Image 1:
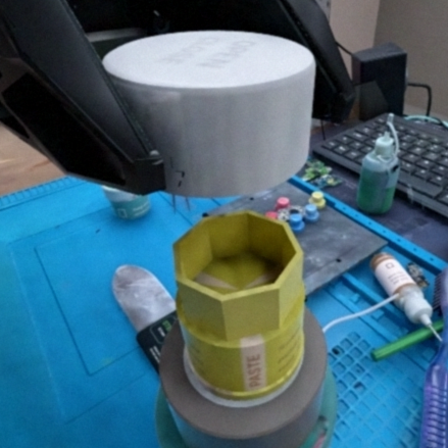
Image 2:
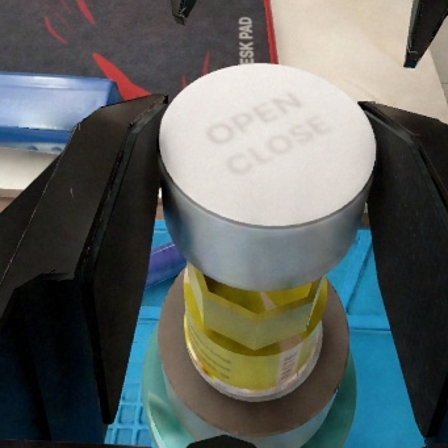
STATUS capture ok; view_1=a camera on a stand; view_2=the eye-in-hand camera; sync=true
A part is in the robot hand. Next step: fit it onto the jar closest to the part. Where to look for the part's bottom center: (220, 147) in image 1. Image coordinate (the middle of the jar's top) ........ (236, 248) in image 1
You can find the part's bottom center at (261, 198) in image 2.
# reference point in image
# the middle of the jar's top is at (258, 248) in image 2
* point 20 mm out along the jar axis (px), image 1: (229, 171)
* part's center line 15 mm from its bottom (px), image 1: (212, 66)
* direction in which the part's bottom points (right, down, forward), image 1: [-0.02, 0.78, 0.63]
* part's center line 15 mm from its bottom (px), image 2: (266, 141)
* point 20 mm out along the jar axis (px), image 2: (263, 193)
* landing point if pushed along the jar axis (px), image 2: (255, 264)
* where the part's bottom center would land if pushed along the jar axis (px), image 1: (230, 239)
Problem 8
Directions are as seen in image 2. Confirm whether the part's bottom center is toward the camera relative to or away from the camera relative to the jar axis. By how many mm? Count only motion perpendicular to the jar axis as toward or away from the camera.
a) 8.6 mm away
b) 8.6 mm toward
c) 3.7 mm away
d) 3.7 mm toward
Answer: d
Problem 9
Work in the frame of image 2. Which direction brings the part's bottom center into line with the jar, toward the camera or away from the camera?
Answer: away
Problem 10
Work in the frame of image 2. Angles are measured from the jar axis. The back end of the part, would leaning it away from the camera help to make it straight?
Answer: No
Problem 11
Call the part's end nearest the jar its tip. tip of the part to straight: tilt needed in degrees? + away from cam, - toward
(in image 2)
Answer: +2°
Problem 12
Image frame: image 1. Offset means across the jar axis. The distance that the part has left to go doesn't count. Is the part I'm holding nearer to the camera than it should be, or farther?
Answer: It's farther than it should be.
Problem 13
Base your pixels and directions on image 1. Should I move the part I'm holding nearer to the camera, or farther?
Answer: I should move it nearer.
